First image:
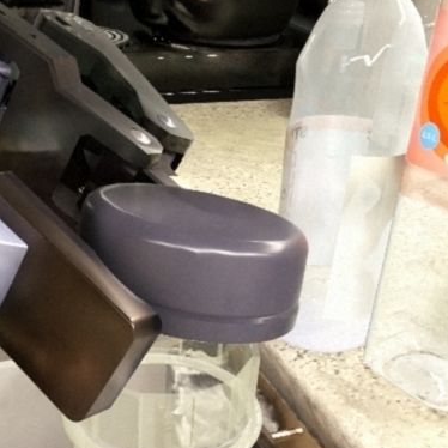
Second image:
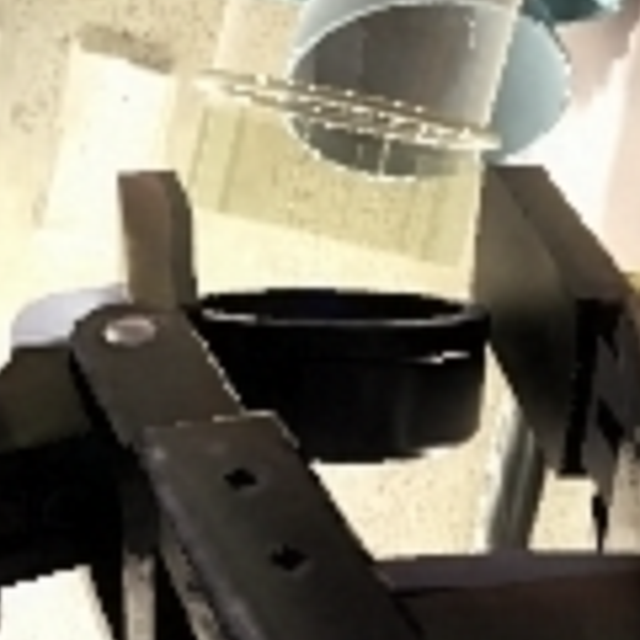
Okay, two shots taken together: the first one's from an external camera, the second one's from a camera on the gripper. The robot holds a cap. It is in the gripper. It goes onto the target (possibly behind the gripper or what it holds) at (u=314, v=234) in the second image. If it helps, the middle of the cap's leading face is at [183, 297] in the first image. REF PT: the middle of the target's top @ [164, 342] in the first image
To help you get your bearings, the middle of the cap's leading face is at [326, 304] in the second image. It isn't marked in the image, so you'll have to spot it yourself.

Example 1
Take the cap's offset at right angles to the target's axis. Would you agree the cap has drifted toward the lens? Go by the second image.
No
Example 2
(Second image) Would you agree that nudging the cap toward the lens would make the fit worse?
No
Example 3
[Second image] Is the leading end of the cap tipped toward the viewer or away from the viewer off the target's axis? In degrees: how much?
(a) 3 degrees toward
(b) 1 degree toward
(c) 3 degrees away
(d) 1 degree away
a
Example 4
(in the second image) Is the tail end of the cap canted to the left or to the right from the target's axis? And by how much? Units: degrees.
12 degrees right
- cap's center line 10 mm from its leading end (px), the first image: [193, 243]
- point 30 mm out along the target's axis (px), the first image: [170, 183]
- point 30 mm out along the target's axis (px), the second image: [259, 472]
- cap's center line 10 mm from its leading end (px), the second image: [325, 384]
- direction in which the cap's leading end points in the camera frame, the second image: [0.01, -1.00, -0.01]
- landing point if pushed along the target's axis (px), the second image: [341, 240]
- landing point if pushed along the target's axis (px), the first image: [181, 336]
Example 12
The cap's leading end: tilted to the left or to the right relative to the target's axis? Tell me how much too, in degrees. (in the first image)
7 degrees left
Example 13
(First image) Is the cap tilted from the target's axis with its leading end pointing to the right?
no
